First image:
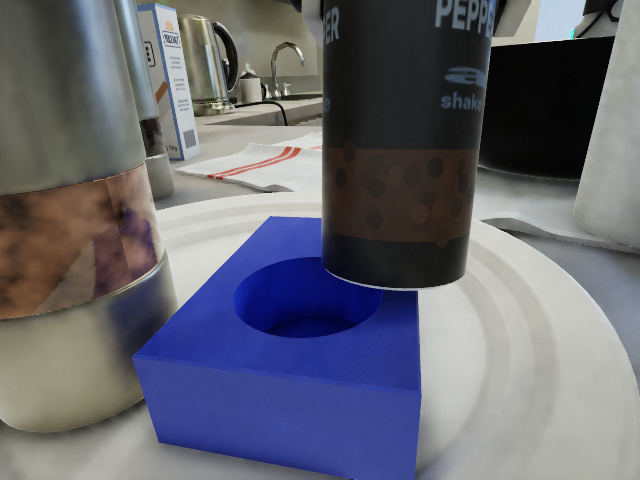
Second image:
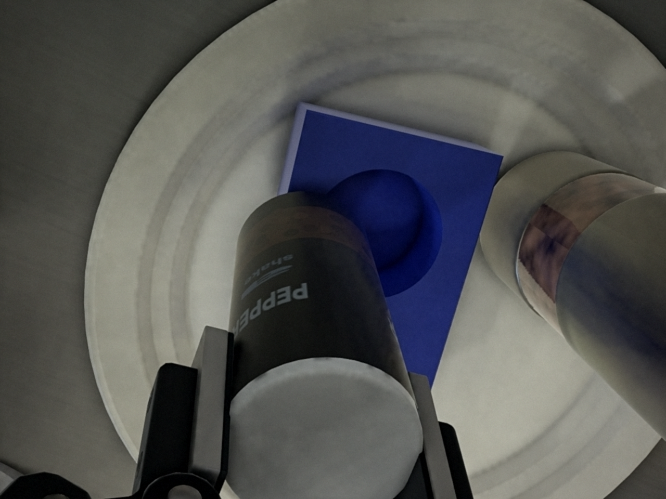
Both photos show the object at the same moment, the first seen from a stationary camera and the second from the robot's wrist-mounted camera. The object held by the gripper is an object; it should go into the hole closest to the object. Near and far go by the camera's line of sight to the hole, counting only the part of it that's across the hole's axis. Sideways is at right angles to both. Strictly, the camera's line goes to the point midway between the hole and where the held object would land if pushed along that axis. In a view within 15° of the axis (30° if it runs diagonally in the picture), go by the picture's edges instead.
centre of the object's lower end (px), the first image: (390, 265)
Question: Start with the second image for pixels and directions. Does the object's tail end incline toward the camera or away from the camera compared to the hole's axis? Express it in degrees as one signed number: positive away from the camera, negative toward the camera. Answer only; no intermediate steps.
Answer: 7
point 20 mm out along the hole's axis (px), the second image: (391, 254)
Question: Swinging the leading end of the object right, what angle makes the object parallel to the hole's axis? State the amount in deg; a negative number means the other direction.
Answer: -7
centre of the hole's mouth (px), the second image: (377, 235)
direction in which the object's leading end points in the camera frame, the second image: [-0.08, -0.44, 0.89]
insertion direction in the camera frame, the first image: [0.05, 0.91, 0.40]
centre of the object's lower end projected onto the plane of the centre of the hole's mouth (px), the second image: (301, 246)
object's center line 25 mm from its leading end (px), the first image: (396, 176)
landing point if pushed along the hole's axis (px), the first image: (390, 281)
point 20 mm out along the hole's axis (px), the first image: (303, 224)
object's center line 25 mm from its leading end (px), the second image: (306, 292)
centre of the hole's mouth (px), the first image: (308, 290)
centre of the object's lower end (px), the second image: (302, 251)
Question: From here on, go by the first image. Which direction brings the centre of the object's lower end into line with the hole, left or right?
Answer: left
